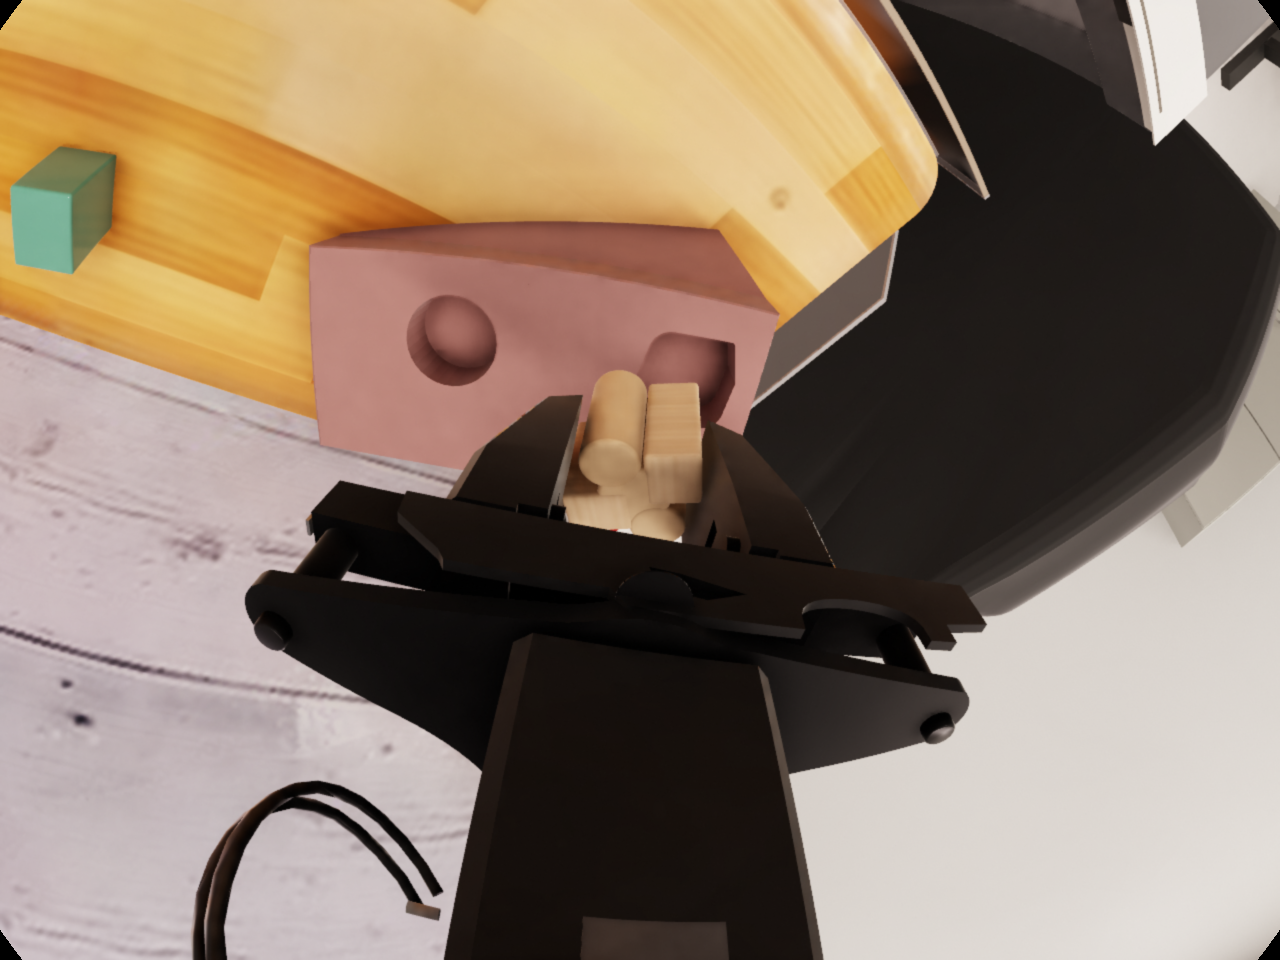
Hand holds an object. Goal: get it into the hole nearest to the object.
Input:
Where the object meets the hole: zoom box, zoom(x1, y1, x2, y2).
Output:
zoom(400, 210, 770, 580)
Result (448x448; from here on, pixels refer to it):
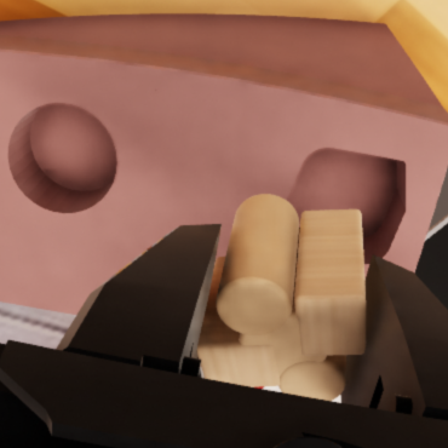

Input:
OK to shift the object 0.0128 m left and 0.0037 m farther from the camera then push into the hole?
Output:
No. That move goes the wrong way. Tilt the object's rear end 4 degrees right and 10 degrees closer to the camera, pivoting on its leading end. Shift the object 0.0128 m right and 0.0037 m farther from the camera. Then push it straight in.
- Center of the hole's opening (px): (345, 206)
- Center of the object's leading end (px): (289, 254)
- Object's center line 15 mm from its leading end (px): (284, 304)
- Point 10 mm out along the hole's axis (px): (348, 223)
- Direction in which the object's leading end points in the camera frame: [0.06, -0.67, 0.74]
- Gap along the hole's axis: 0.0312 m
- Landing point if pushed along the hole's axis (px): (290, 197)
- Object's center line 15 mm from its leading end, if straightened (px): (289, 292)
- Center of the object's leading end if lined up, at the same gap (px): (355, 265)
